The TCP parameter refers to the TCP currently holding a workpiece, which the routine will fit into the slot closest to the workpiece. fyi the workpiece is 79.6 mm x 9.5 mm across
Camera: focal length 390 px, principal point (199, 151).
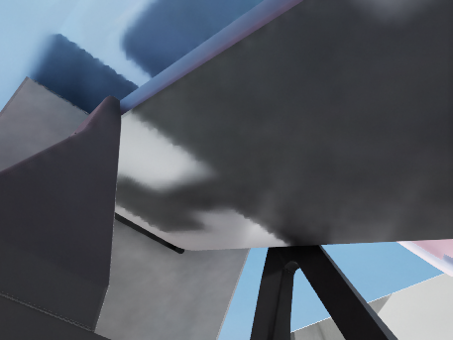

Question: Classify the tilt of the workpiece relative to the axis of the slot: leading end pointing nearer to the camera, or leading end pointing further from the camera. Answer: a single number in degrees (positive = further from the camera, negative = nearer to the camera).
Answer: -10
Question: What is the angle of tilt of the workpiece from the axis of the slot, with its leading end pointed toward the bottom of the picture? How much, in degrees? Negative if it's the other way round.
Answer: +1
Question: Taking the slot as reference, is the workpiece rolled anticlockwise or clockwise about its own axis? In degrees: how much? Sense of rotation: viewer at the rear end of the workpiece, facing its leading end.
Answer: anticlockwise, 1 degree
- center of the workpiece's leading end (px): (121, 205)
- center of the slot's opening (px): (117, 206)
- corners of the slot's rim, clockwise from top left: (43, 151), (191, 234), (182, 255), (29, 173)
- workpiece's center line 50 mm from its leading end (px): (186, 189)
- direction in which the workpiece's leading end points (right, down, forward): [-0.61, 0.22, 0.76]
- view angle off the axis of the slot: 17 degrees
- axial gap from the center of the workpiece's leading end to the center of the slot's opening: 6.2 mm
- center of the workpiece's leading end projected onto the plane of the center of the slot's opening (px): (117, 206)
